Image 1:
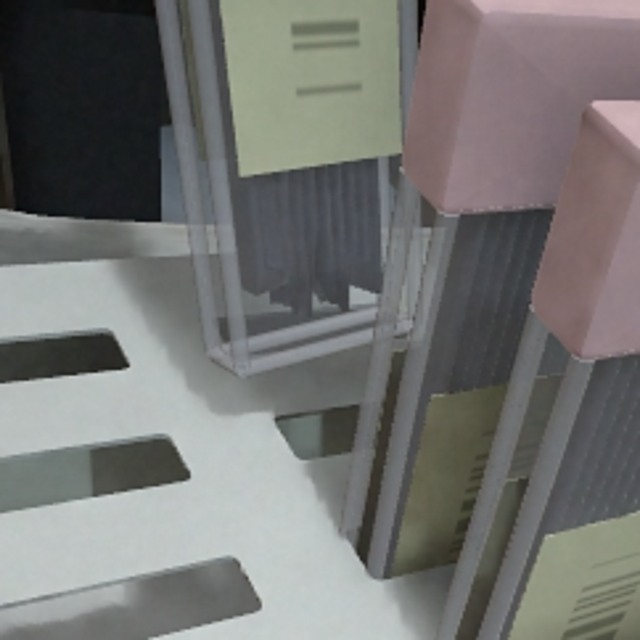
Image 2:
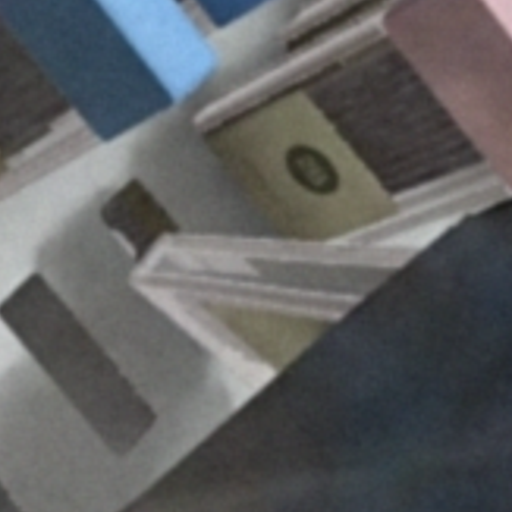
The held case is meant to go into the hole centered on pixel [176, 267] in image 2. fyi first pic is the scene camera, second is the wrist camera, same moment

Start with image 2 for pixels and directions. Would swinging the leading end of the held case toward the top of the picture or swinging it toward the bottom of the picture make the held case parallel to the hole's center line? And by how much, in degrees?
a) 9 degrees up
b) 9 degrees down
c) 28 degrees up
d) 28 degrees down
b

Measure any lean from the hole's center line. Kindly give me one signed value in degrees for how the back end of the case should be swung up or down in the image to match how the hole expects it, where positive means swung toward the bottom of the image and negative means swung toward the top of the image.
-9°
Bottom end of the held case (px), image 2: [216, 320]

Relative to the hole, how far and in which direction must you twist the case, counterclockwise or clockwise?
Twist it 11° clockwise.

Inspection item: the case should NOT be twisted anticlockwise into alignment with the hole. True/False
True

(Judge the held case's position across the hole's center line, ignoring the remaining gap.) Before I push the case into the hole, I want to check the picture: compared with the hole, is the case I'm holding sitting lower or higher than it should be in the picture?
lower
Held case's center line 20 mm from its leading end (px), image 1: [298, 72]
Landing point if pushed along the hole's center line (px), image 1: [312, 404]
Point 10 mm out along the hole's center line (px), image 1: [398, 325]
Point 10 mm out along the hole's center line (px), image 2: [232, 244]

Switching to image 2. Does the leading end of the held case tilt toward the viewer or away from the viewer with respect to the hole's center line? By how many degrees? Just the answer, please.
Away, 14 degrees

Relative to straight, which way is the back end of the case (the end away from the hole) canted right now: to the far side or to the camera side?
Camera side
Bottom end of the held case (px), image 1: [319, 344]
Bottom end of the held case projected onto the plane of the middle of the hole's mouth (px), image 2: [182, 331]
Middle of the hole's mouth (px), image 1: [380, 423]

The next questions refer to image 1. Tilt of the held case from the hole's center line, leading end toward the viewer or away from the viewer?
Toward

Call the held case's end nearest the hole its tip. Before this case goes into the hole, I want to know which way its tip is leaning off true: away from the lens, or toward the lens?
Toward the lens
